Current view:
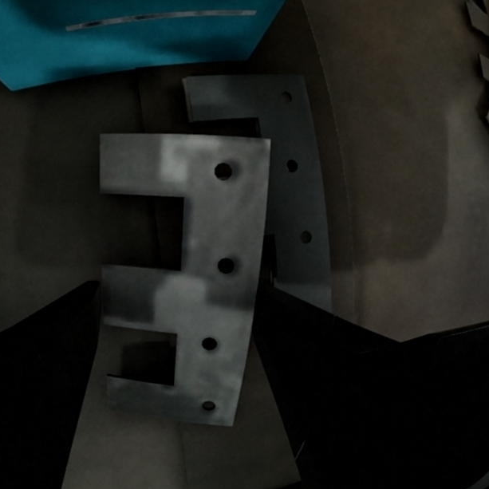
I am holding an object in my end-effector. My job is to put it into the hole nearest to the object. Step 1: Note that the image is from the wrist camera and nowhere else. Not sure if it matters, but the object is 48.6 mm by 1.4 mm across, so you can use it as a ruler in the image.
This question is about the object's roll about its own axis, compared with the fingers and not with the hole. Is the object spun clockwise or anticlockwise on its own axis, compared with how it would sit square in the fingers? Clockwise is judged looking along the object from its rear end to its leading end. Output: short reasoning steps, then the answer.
Across its leading end, its midline runs from x=100, y=133 to x=270, y=139
Square in the fingers, that would run from x=96, y=133 to x=265, y=139
So it's rolled about 12° anticlockwise
Final answer: anticlockwise

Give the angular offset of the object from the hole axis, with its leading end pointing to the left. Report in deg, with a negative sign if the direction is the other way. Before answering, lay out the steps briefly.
Leading end at x=183, y=134
50 mm back along its center line: x=177, y=299
If it were straight, that would be at x=205, y=310
The difference has a component of 28.2 px to the left
At about 3.35 px/mm, that's 28.2 / 3.35 = 8.4 mm
Its rear end leans asin(8.4 / 50) = 10° that way, so its leading end points to the right
Final answer: -10

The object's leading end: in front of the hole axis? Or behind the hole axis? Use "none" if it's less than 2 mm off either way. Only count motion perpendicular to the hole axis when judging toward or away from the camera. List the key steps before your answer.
Leading end at x=183, y=134, hole at x=163, y=15
Gap along the axis ≈ 37.8 mm
Pushed straight in, it lands at x=164, y=20
Its miss has a component of 5.2 px away from the viewer
Scale that way ≈ 1.68 px/mm
Offset = 5.2 / 1.68 = 3.1 mm
Final answer: behind

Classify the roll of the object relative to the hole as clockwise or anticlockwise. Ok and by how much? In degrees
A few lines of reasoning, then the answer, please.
Across its leading end, its midline runs from x=100, y=133 to x=270, y=139
Matched to the hole, that would run from x=96, y=133 to x=265, y=139
So it's rolled about 13° anticlockwise
Final answer: anticlockwise, 13 degrees

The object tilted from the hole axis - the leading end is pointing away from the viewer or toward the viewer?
toward

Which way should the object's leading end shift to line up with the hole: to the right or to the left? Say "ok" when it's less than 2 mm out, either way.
ok
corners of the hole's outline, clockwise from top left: x=79, y=24, x=243, y=10, x=241, y=14, x=81, y=28
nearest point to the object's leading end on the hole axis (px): x=182, y=131
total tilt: 15 degrees
